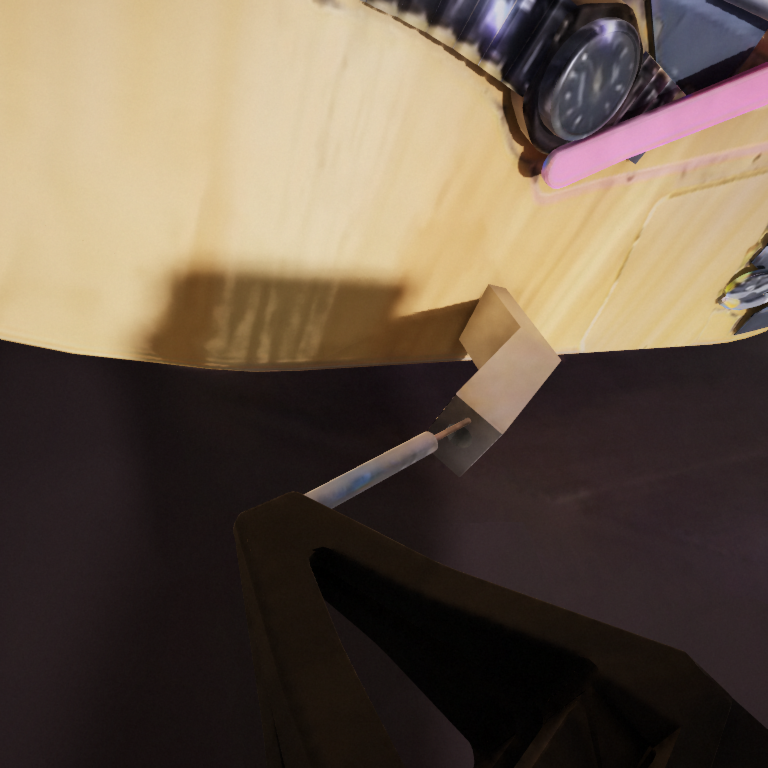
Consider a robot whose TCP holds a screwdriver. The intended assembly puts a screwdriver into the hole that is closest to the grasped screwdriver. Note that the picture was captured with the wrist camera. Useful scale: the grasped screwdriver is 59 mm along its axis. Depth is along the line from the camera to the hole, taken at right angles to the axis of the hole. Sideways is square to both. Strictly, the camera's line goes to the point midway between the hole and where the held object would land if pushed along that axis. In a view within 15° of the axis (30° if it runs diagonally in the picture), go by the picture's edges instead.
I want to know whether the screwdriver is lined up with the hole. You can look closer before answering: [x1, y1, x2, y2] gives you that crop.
[370, 340, 570, 540]
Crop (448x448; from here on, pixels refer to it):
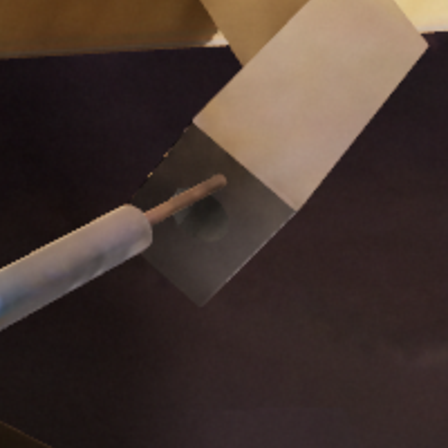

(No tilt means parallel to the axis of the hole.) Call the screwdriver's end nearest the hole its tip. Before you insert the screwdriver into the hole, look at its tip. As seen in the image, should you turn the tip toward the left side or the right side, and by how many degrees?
The left side, 15 degrees

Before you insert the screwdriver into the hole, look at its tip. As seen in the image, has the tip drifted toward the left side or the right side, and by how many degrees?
The right side, 15 degrees

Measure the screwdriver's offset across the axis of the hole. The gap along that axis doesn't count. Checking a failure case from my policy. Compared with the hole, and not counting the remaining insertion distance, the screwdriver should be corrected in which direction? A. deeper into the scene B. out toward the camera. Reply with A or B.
A

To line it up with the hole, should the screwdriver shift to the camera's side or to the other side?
the other side
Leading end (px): [221, 180]
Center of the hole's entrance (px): [199, 214]
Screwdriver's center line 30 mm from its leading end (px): [27, 284]
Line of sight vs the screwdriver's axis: 48°
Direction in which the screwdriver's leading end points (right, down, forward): [0.75, -0.32, 0.58]
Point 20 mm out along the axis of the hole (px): [111, 313]
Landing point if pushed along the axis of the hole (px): [227, 173]
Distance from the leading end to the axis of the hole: 8.7 mm
